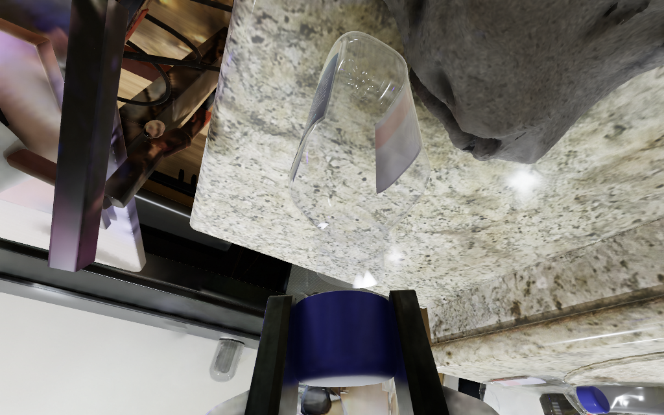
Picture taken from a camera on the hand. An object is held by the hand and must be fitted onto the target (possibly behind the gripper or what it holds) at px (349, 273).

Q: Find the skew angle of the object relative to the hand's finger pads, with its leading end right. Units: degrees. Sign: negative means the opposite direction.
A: -1
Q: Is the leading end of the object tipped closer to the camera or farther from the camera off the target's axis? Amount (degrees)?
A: 0°
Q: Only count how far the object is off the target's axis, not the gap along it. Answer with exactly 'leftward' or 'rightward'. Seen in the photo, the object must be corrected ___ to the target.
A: rightward
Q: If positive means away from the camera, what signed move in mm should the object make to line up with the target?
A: +2.5 mm
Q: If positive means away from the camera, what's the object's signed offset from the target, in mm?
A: -2.5 mm
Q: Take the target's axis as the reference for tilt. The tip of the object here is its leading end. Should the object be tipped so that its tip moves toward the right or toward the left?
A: Its tip should move toward the right.
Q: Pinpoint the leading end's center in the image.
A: (341, 308)
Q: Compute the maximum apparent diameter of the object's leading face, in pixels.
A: 95 px
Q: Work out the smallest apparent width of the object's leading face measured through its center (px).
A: 34 px
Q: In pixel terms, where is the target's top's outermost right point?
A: (384, 277)
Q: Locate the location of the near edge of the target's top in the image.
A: (351, 256)
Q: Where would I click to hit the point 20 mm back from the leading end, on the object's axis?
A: (345, 381)
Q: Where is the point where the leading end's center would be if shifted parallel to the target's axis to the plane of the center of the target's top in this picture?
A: (344, 270)
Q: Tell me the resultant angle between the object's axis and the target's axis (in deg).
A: 8°
